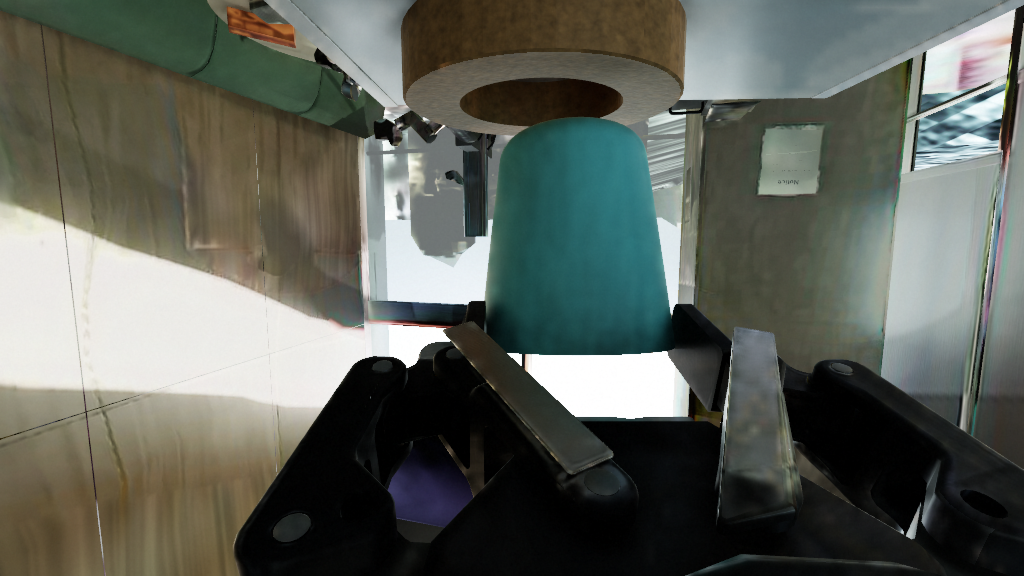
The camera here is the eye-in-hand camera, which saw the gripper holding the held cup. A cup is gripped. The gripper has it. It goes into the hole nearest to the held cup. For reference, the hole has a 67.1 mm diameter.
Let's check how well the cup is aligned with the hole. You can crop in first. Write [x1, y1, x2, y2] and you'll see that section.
[380, 0, 810, 430]
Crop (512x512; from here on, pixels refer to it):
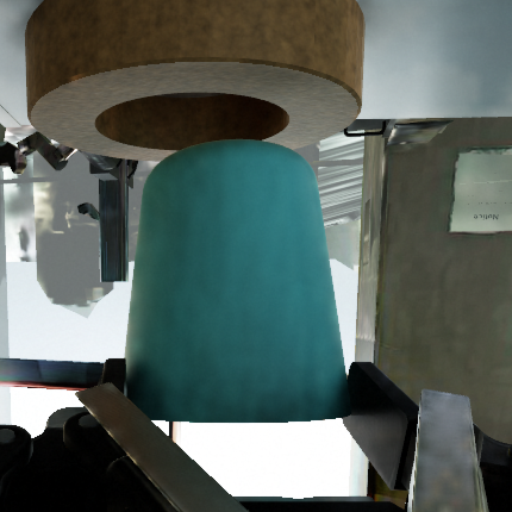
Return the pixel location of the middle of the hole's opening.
(191, 126)
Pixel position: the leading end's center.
(227, 165)
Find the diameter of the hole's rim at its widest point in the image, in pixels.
195
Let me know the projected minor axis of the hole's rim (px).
58
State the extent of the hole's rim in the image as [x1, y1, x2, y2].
[94, 92, 289, 150]
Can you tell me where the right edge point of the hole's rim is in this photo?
(288, 123)
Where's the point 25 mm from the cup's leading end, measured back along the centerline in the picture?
(228, 237)
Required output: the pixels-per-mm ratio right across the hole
2.9
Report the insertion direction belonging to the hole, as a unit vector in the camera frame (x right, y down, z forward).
[0.00, -0.99, -0.11]
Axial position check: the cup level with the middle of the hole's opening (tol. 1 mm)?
No
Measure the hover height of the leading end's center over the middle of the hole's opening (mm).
14
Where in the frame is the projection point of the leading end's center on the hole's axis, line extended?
(190, 168)
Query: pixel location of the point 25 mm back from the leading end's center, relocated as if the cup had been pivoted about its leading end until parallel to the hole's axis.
(226, 239)
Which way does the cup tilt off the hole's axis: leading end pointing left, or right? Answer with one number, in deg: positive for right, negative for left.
-1
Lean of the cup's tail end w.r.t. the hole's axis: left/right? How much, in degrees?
1 degree right
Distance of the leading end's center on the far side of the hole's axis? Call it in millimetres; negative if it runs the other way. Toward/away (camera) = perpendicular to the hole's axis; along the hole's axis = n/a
-4
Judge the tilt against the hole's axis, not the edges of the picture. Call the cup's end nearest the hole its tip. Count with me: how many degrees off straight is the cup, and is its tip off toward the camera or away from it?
9 degrees, away from the camera.
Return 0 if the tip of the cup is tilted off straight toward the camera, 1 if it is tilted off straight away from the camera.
1
